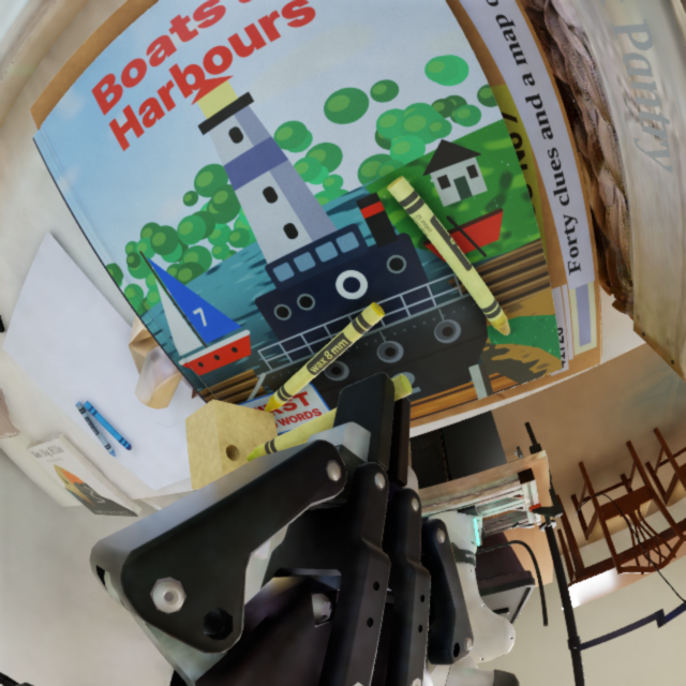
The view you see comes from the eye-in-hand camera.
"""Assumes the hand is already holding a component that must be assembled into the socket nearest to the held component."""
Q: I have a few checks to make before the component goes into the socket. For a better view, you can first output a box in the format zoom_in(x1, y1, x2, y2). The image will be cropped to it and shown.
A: zoom_in(190, 390, 300, 500)
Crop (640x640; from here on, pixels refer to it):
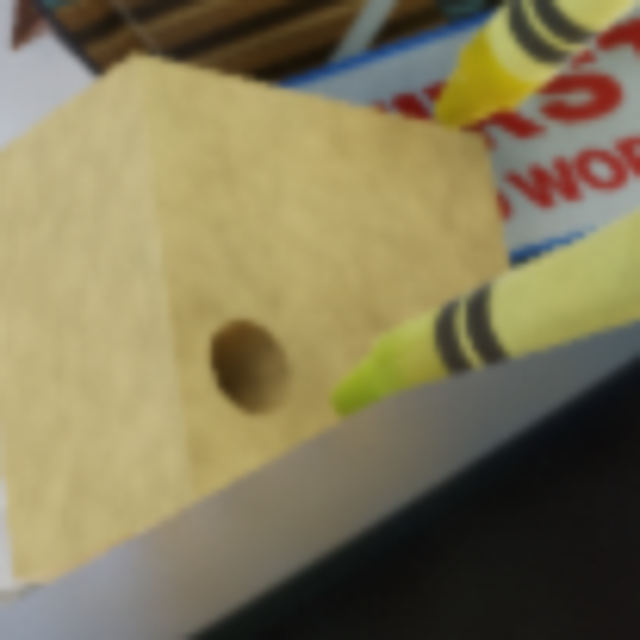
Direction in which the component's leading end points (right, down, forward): [-0.78, 0.48, 0.41]
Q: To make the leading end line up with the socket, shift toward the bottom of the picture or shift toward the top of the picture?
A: Up
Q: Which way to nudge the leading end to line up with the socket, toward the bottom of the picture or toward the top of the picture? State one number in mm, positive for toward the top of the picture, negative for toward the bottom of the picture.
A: 6.2
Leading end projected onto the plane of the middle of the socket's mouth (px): [319, 414]
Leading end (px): [339, 405]
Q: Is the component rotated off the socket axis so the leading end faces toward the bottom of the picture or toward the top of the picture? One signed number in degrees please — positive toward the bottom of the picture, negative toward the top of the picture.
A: -0.6
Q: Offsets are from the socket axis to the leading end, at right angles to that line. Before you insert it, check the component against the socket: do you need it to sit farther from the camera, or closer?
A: Closer
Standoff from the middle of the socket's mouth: 2.8 mm
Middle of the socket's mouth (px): [250, 367]
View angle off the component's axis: 42.8°
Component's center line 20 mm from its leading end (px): [491, 336]
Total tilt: 1.4°
